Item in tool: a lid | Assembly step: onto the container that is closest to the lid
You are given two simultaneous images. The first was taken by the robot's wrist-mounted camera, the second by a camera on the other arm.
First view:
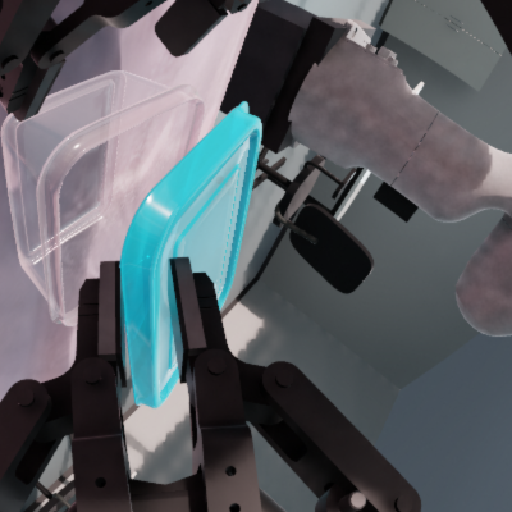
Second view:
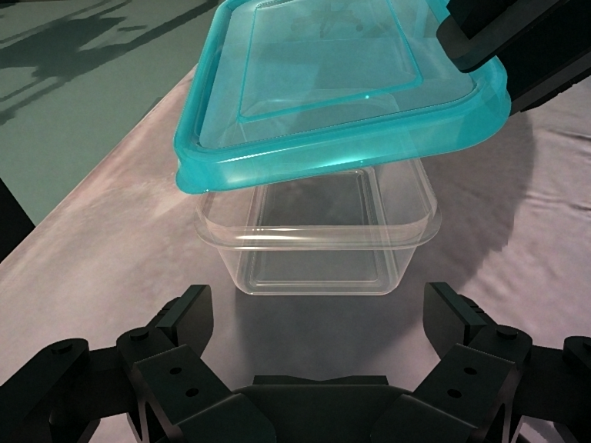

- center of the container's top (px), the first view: (129, 222)
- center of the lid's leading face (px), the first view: (188, 269)
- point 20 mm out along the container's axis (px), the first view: (157, 243)
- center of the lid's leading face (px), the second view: (322, 54)
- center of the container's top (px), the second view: (314, 140)
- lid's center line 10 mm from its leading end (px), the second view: (317, 30)
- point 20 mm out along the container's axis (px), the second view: (313, 102)
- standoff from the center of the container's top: 43.1 mm
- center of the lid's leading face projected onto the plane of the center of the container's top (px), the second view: (322, 144)
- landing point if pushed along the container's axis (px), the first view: (125, 220)
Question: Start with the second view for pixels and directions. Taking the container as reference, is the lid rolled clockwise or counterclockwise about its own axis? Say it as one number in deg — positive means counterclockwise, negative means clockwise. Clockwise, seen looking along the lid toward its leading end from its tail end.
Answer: +1
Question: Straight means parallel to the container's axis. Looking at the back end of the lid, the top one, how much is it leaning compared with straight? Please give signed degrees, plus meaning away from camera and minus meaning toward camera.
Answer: -10°
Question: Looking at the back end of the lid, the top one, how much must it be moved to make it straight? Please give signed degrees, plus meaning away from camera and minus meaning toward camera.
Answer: +10°
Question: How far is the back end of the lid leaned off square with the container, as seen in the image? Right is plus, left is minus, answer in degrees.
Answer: -10°
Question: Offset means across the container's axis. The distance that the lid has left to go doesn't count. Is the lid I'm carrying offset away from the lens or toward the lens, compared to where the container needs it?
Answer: It's offset toward the lens.
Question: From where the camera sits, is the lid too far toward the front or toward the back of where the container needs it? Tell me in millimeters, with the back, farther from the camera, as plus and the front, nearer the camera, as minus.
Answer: -4.3 mm
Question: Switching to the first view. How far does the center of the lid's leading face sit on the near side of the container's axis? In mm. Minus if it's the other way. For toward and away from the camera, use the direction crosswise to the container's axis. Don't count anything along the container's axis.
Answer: +5.8
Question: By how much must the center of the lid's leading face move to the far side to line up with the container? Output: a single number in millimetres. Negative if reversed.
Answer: +5.8
